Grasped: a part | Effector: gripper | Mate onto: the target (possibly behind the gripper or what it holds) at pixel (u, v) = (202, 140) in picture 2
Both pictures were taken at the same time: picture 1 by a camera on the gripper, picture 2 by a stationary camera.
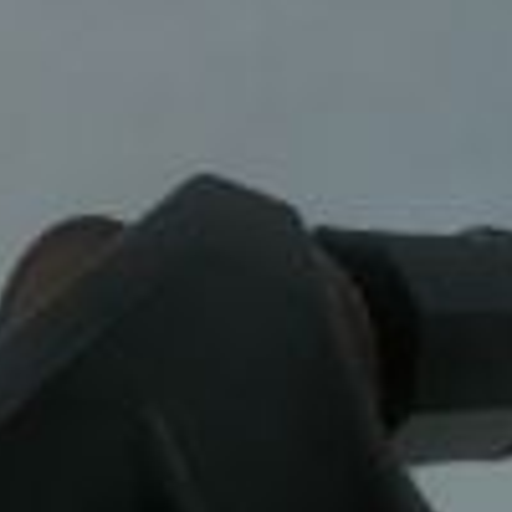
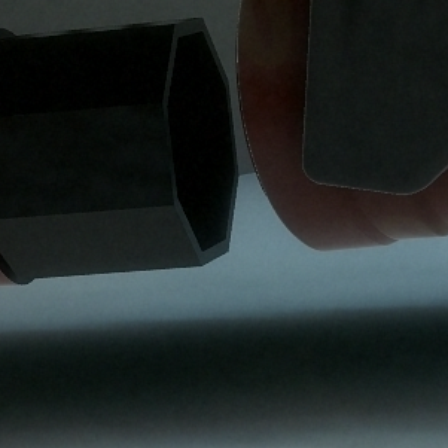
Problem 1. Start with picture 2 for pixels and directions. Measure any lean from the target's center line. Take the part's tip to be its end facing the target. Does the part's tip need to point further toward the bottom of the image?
No
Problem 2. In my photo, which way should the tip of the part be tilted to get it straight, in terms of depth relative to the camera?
Toward the camera
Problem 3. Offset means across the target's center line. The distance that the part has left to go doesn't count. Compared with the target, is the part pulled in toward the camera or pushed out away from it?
Pushed out
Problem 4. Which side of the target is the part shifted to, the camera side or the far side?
The far side, 1.7 mm.
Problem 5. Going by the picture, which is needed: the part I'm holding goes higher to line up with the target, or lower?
lower
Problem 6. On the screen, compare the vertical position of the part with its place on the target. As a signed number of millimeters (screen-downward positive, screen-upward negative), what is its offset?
-3.2 mm
